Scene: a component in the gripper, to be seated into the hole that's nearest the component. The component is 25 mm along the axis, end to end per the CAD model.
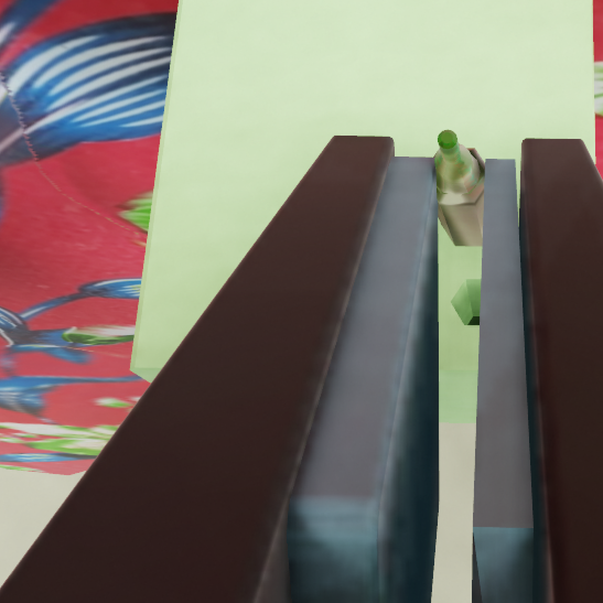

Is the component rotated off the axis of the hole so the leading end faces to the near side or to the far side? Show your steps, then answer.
Leading end at (470, 225)
20 mm back along its center line: (453, 160)
If it were straight, that would be at (451, 112)
The difference has a component of 45.7 px to the near side
At about 14.27 px/mm, that's 45.7 / 14.27 = 3.2 mm
Its back end leans asin(3.2 / 20) = 9° that way, so its leading end points to the far side
=> far side
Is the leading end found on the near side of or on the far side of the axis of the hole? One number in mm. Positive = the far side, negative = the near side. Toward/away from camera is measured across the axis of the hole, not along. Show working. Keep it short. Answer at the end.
Leading end at (470, 225), hole at (479, 302)
Gap along the axis ≈ 30.4 mm
Pushed straight in, it lands at (486, 324)
Its miss has a component of 23.8 px to the near side
Scale that way ≈ 8.71 px/mm
Offset = 23.8 / 8.71 = 2.7 mm
=> -2.7
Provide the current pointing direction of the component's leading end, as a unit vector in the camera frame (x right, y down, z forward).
[0.04, 0.17, 0.98]
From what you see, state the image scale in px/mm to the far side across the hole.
8.6
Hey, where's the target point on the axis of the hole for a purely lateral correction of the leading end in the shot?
(460, 196)
